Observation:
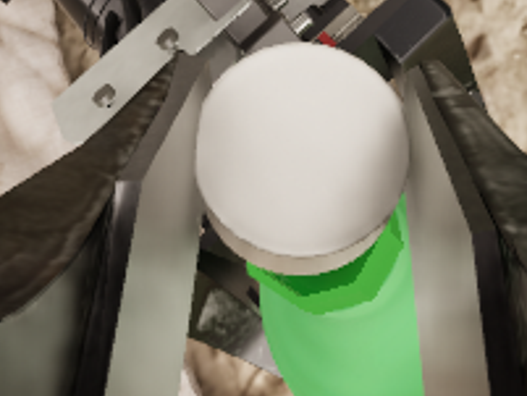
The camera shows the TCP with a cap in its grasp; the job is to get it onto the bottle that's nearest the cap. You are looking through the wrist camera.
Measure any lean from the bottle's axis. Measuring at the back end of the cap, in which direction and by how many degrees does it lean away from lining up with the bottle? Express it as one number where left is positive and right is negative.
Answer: -16°
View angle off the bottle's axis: 17°
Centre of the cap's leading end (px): [299, 171]
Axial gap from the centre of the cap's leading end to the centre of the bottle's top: 0.0081 m
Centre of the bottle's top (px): [313, 222]
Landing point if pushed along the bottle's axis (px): [312, 183]
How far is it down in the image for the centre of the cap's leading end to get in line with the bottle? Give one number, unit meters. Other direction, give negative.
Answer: +0.0060
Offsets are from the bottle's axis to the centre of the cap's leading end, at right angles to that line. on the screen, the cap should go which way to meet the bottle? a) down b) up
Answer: a
